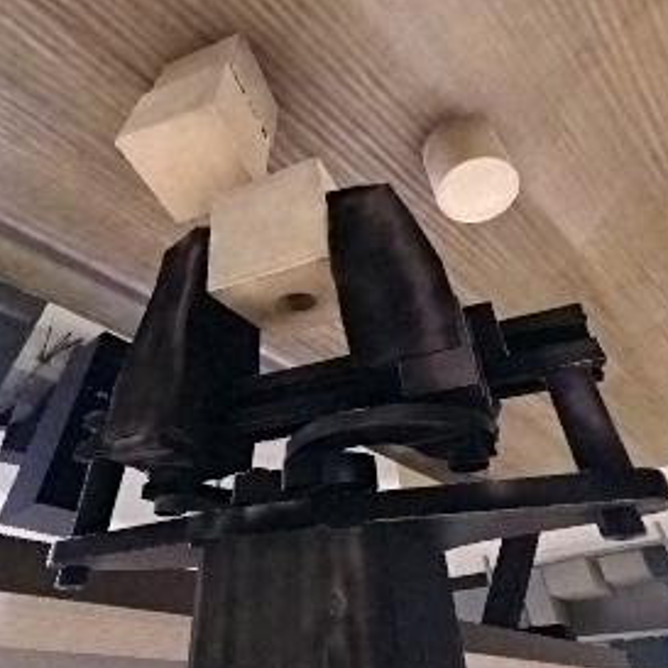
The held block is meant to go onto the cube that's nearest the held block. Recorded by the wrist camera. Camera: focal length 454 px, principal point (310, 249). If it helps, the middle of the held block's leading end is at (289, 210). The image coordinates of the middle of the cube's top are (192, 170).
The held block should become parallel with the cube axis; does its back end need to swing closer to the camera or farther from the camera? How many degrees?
Closer, 11 deg
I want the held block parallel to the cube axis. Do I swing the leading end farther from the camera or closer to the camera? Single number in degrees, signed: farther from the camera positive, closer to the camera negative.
11
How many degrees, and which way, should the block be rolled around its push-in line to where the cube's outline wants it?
3° clockwise.
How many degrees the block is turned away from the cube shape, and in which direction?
3° counterclockwise
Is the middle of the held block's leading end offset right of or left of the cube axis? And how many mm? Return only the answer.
Right, 27.3 mm
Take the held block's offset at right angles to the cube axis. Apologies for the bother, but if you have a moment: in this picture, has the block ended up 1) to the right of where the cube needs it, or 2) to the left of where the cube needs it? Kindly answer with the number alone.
1
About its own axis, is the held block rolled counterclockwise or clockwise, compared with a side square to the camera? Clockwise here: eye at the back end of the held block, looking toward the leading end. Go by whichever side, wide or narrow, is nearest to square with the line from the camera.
Counterclockwise
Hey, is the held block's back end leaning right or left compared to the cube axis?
Right
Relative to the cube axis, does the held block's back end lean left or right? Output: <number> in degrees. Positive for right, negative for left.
7
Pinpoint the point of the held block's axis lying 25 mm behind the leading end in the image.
(295, 294)
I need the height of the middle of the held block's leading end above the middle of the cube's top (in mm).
11.5 mm
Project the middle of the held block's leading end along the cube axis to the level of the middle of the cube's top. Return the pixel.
(291, 184)
